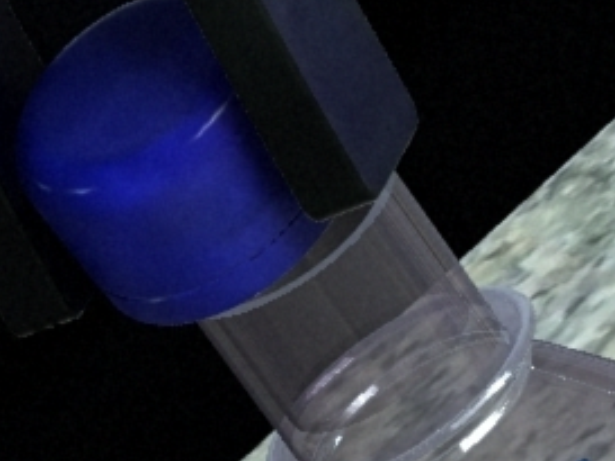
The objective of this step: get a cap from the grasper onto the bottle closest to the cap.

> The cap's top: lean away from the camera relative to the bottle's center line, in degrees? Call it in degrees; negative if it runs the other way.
-15
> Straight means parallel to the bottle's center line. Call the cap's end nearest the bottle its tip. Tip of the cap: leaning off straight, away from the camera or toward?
Away
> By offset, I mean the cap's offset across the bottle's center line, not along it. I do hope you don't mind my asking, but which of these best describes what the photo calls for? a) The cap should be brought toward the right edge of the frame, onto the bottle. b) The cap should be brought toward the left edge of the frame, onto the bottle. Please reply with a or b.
a
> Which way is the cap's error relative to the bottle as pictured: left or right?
Left
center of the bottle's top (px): (288, 236)
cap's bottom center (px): (228, 209)
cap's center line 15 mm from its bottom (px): (149, 115)
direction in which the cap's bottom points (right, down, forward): [0.49, 0.63, 0.60]
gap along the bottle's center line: 6.0 mm
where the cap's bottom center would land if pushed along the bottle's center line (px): (261, 254)
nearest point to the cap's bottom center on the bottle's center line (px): (256, 191)
